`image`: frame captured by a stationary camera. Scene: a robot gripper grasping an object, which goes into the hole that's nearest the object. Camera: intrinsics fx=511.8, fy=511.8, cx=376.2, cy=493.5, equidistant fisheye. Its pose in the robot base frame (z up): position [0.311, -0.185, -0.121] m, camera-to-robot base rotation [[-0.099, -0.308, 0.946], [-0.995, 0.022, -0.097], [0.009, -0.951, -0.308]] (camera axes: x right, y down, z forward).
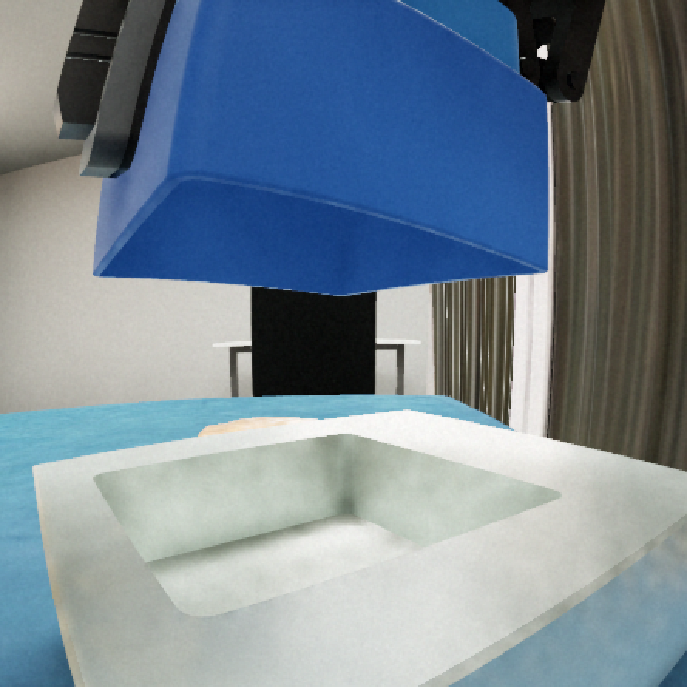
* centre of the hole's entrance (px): (304, 483)
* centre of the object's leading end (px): (296, 260)
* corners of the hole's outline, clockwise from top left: (90, 475), (347, 432), (569, 494), (188, 623)
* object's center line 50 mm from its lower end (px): (316, 38)
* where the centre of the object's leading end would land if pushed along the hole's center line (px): (299, 473)
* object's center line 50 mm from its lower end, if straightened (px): (304, 29)
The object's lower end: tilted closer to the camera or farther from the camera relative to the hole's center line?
closer
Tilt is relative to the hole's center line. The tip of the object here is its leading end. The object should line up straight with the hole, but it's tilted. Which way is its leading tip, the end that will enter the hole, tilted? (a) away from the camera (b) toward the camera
b
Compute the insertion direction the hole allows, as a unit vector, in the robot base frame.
[0.00, 0.00, -1.00]
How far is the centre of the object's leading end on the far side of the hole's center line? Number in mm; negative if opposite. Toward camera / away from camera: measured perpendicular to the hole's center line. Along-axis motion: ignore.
6.5
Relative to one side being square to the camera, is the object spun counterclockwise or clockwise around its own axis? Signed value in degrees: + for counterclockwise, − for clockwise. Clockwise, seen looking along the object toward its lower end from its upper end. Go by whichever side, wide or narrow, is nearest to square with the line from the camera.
29.0
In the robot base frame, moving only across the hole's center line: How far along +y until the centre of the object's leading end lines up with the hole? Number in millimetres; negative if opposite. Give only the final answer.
-1.2
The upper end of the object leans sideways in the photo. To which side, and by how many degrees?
Right, 2.9°
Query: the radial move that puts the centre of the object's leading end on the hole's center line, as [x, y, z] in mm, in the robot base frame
[-6.5, -1.2, 0.0]
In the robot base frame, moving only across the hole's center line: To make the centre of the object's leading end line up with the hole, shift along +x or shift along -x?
-x
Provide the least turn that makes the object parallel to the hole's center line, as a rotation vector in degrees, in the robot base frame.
[-3, -4, 0]
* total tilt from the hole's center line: 4.9°
